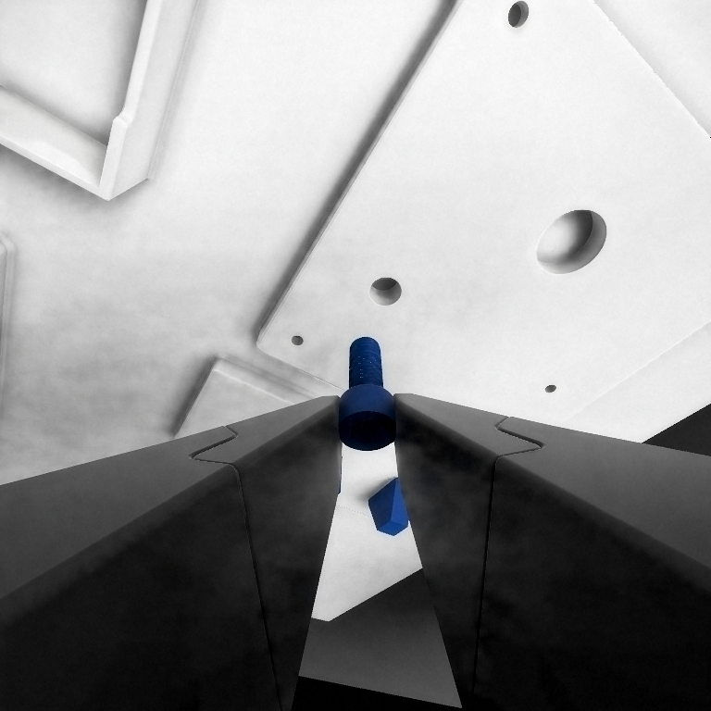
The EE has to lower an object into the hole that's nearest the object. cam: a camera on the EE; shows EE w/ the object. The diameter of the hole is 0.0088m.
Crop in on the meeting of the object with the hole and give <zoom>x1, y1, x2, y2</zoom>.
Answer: <zoom>270, 230, 490, 450</zoom>
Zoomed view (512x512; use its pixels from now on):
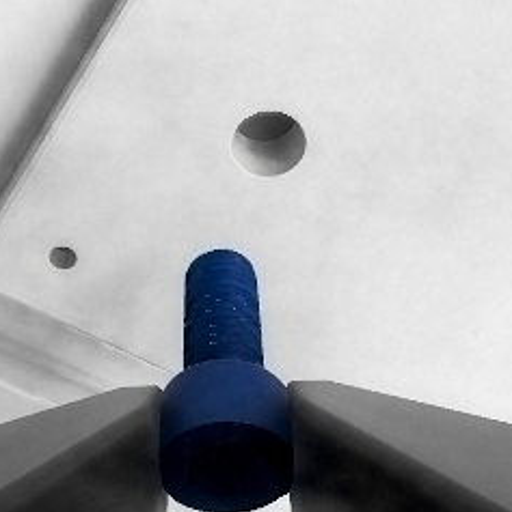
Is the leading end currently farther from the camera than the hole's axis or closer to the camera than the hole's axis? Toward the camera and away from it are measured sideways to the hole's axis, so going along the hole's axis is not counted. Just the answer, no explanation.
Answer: Farther
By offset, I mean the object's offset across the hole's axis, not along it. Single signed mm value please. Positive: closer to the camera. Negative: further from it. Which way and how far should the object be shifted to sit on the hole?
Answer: 7.0
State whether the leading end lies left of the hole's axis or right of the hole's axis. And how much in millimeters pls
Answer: Left, 6.4 mm
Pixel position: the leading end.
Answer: (220, 278)
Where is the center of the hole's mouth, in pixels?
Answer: (268, 145)
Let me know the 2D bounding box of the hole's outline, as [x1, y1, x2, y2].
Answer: [231, 112, 304, 176]
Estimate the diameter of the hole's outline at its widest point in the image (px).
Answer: 73 px
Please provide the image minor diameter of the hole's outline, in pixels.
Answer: 64 px
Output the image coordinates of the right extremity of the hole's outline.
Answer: (305, 142)
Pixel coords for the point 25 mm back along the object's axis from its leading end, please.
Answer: (225, 445)
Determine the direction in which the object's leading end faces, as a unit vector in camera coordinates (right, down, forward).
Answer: [0.00, -0.62, 0.79]
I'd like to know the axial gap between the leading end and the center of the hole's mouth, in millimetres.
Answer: 17.0 mm
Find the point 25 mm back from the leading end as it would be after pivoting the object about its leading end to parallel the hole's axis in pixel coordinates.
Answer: (224, 446)
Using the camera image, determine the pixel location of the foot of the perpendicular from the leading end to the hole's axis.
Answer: (276, 223)
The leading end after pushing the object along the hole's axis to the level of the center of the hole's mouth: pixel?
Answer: (219, 197)
